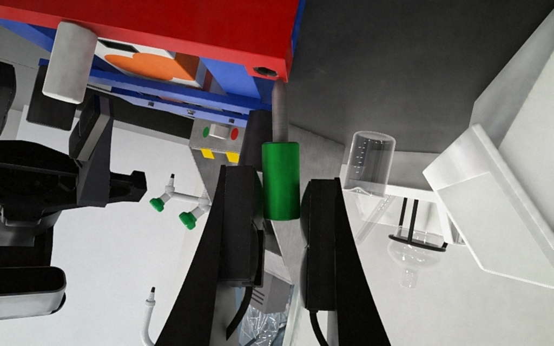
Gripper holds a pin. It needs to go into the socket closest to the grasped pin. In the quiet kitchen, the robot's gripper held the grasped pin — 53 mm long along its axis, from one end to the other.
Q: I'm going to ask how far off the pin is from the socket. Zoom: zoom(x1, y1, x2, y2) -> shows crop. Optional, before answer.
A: zoom(220, 30, 360, 170)
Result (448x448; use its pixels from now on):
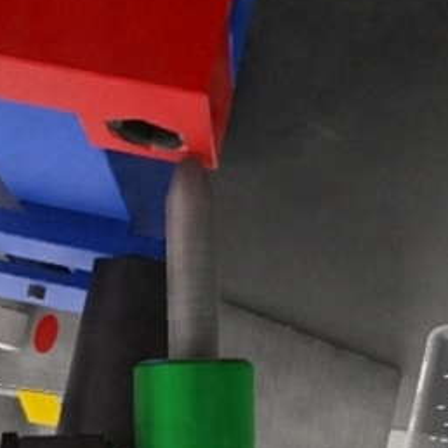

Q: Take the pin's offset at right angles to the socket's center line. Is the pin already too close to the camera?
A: No

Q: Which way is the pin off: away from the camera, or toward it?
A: away

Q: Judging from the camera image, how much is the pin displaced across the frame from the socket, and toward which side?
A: 5.6 mm toward the right

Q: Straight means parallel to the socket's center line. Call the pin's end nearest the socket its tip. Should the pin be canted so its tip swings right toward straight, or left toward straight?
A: Right

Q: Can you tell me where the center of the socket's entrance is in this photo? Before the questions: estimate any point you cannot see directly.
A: (145, 135)

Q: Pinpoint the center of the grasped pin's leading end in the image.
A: (190, 159)

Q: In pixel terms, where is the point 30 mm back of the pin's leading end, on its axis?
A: (195, 411)

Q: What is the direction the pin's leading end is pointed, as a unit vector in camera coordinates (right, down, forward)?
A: [-0.02, -1.00, -0.03]

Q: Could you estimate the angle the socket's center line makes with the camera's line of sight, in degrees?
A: 73°

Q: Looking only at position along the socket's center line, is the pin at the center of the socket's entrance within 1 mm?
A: yes

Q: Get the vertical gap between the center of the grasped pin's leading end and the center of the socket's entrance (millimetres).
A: 0.7 mm

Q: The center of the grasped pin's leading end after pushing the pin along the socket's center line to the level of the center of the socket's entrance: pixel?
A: (191, 153)

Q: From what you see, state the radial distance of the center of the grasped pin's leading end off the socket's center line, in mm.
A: 6.2 mm

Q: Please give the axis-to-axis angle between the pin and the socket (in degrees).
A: 14°
